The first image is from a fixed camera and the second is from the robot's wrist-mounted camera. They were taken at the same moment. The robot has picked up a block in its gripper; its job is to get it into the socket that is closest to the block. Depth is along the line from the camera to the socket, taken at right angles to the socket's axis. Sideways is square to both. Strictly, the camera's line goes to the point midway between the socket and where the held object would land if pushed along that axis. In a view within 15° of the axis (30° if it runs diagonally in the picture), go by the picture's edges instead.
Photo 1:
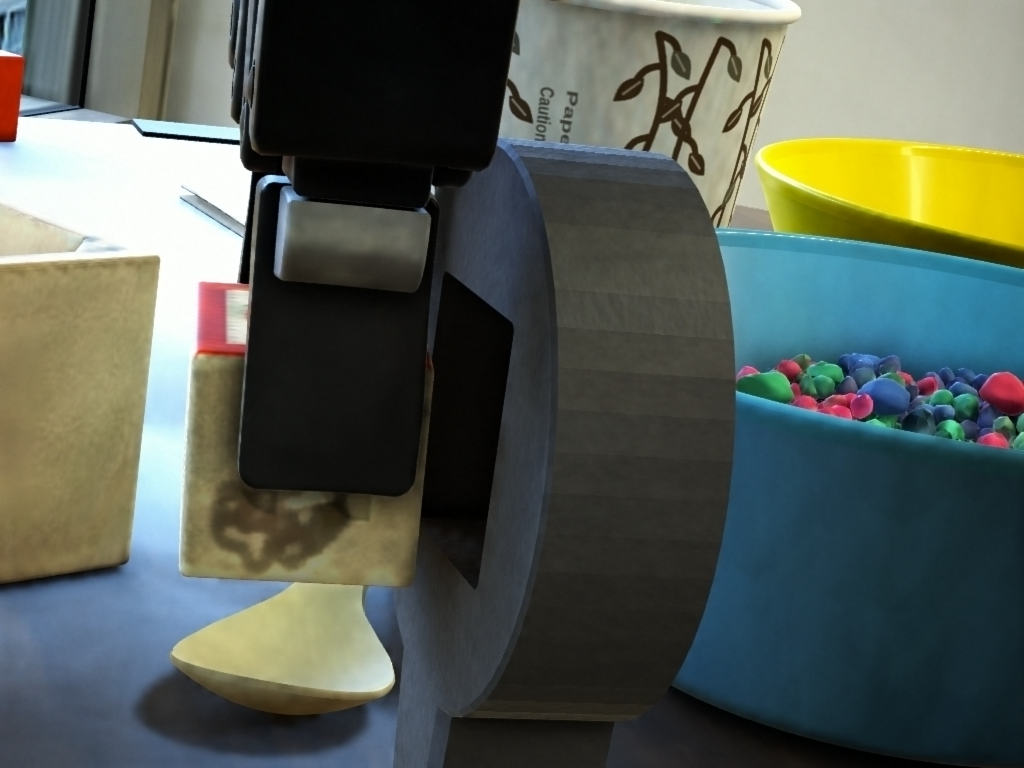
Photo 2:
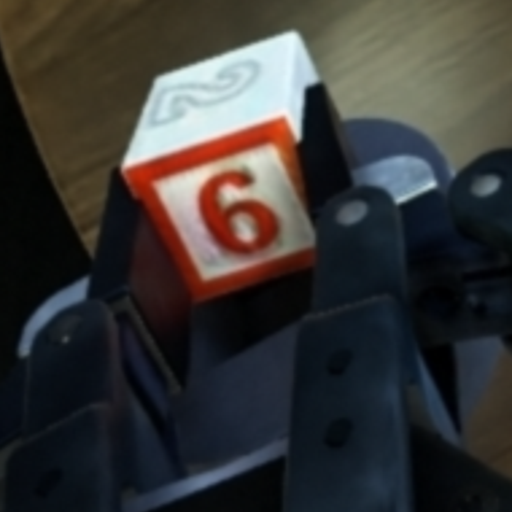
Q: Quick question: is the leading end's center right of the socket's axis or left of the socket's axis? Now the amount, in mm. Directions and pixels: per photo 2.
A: Right, 4.9 mm
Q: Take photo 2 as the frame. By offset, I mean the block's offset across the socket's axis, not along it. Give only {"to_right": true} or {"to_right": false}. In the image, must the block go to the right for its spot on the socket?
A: {"to_right": false}
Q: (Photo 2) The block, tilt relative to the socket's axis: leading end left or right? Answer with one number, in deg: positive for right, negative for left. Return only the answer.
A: -10
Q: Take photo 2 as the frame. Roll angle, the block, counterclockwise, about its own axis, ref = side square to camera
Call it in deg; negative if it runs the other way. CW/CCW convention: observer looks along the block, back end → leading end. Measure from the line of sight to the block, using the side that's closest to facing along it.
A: -20
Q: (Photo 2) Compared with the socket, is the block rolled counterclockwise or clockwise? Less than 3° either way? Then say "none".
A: Clockwise
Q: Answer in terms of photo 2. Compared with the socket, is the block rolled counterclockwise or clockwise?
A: Clockwise
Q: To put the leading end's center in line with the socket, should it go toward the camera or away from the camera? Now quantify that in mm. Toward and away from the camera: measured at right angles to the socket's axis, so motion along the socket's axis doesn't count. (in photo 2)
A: Toward, 1.5 mm
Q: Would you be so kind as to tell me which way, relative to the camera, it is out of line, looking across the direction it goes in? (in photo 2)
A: Away from the camera
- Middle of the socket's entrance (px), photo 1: (459, 425)
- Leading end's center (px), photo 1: (416, 437)
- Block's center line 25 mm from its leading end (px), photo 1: (222, 427)
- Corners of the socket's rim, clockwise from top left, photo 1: (444, 265), (514, 325), (476, 596), (411, 513)
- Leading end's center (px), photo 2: (277, 224)
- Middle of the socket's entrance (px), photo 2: (271, 262)
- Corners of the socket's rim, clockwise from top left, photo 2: (195, 244), (340, 163), (363, 284), (190, 380)
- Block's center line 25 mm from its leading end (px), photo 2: (225, 113)
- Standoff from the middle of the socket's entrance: 4.4 mm
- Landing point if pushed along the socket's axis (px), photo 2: (289, 240)
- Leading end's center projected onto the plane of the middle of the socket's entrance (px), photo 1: (448, 439)
